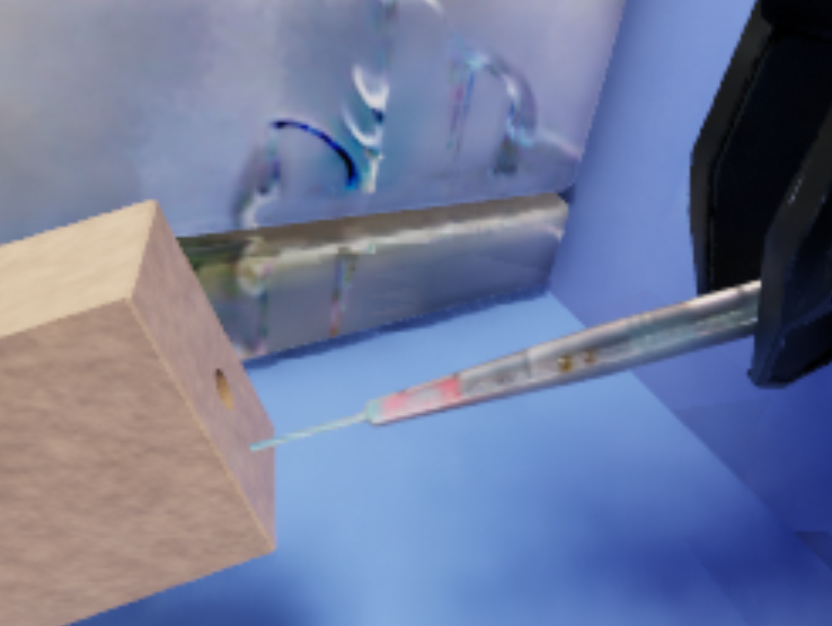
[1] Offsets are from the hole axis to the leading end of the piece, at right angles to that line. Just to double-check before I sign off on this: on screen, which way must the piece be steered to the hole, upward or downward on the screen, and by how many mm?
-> Upward, 10.1 mm
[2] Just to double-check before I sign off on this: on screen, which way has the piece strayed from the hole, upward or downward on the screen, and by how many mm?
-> Downward, 10.1 mm
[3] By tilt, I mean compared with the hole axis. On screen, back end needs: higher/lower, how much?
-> Higher, 3°
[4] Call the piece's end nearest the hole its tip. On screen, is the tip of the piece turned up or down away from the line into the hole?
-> up
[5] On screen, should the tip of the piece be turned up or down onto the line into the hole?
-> down
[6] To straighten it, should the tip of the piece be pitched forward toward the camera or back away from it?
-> The tip should be pitched back away from the camera.
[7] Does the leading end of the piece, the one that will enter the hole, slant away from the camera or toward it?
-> toward
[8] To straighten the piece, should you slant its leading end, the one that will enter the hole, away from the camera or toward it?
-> away
